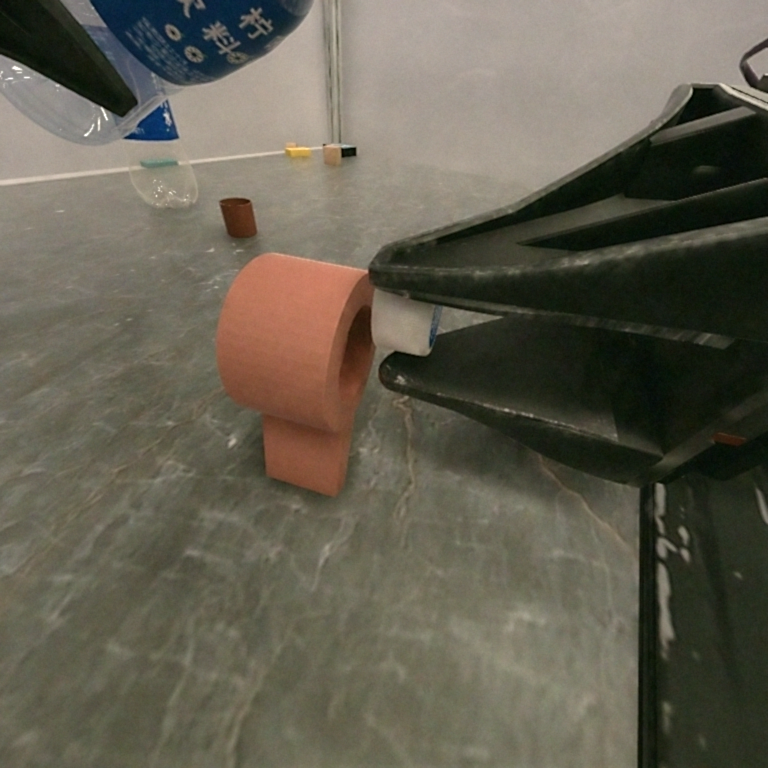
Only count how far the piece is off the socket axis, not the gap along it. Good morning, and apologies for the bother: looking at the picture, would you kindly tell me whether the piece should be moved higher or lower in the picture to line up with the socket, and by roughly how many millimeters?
Lower, by 19 mm

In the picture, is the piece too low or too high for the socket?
It's too high in the picture.

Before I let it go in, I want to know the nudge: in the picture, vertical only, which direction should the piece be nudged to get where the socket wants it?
Down

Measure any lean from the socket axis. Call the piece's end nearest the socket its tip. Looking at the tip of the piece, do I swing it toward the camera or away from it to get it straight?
Toward

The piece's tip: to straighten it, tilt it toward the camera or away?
Toward, by 3°.

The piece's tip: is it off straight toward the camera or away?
Away, by 3°.
